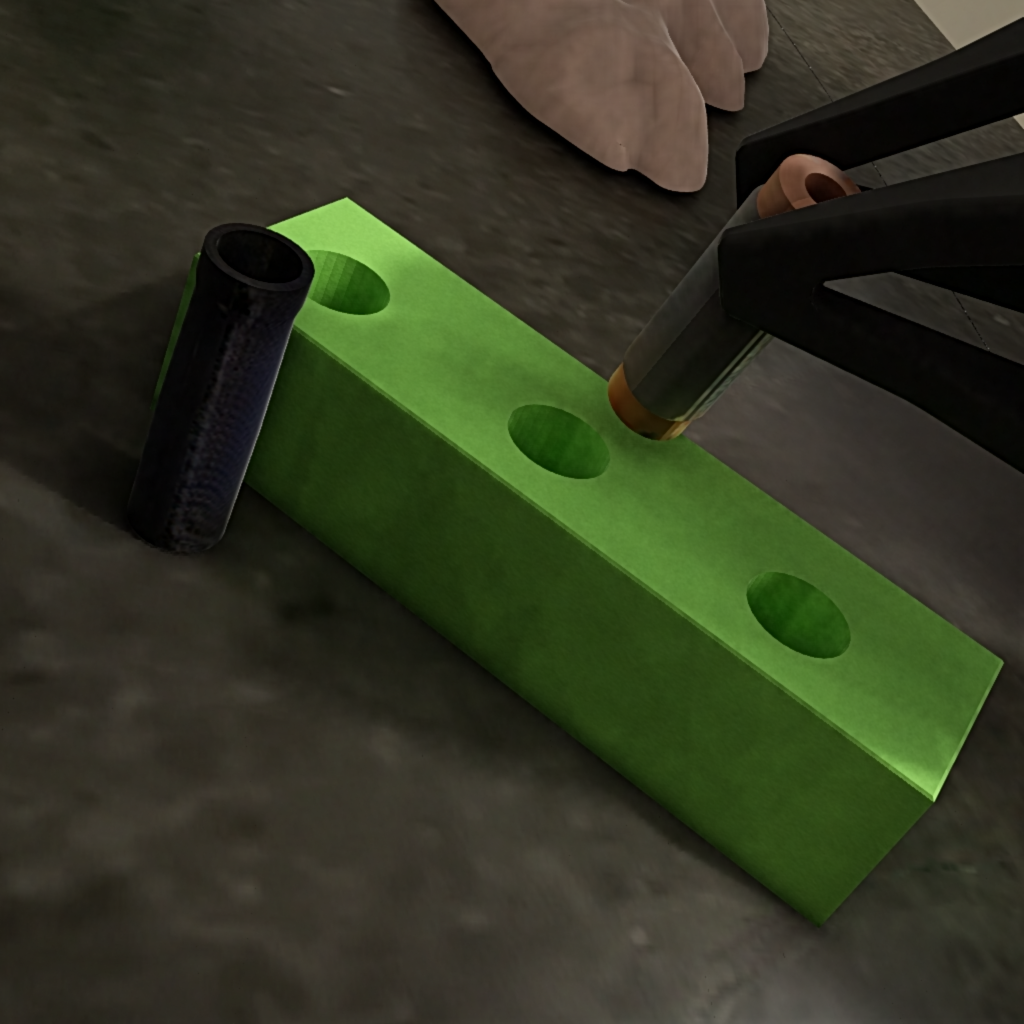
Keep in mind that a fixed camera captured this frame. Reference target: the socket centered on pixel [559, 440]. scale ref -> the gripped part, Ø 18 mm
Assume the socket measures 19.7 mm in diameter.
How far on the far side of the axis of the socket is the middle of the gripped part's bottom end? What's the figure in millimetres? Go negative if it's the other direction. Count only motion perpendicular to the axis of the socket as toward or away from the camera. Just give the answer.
15
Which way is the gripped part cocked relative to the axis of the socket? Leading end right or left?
Left
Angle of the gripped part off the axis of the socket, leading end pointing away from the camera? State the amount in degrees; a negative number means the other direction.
13
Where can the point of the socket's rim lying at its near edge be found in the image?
(543, 468)
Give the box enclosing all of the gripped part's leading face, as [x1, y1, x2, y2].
[606, 367, 685, 442]
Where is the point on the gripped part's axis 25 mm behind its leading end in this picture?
(716, 321)
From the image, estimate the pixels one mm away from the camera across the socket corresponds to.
3.1
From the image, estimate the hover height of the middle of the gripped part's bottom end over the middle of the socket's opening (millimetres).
6
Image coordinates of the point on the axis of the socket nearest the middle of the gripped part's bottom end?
(572, 415)
